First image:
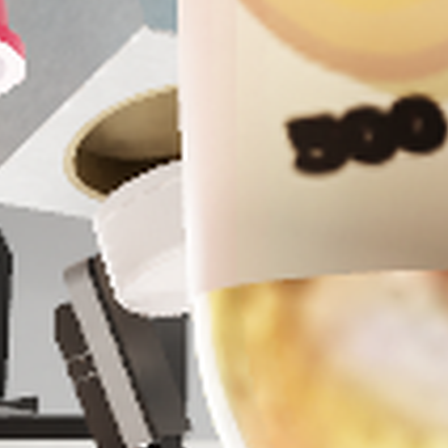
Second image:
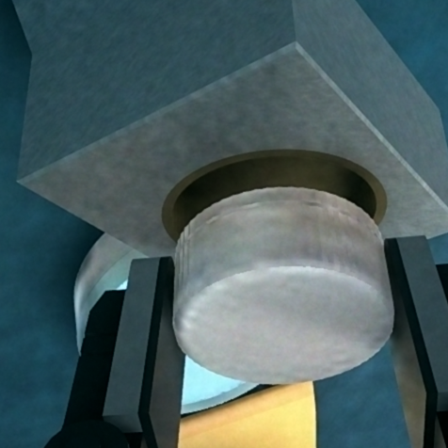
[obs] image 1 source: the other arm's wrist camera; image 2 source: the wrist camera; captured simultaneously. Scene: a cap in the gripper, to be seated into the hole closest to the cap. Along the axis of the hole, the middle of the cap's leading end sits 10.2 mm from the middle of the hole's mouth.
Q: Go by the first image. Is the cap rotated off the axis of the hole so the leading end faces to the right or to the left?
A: left
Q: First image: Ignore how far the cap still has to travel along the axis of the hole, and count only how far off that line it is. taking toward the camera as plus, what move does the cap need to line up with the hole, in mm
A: +2.3 mm
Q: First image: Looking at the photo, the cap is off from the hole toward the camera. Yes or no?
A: No
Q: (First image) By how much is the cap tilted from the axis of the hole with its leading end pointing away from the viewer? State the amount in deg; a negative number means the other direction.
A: -8.8
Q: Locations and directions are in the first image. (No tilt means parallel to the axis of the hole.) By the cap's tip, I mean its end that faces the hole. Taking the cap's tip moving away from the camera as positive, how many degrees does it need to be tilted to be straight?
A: 8.8°
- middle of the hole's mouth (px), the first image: x=176, y=145
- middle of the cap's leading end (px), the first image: x=190, y=195
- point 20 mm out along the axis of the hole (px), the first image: x=198, y=233
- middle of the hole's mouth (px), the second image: x=274, y=215
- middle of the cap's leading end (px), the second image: x=278, y=256
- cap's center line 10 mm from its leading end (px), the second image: x=281, y=300
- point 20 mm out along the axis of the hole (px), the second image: x=281, y=308
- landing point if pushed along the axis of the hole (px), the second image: x=275, y=209
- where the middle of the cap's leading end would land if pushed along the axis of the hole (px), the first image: x=179, y=151
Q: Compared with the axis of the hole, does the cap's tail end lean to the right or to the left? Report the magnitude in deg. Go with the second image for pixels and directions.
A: 0.4 degrees left
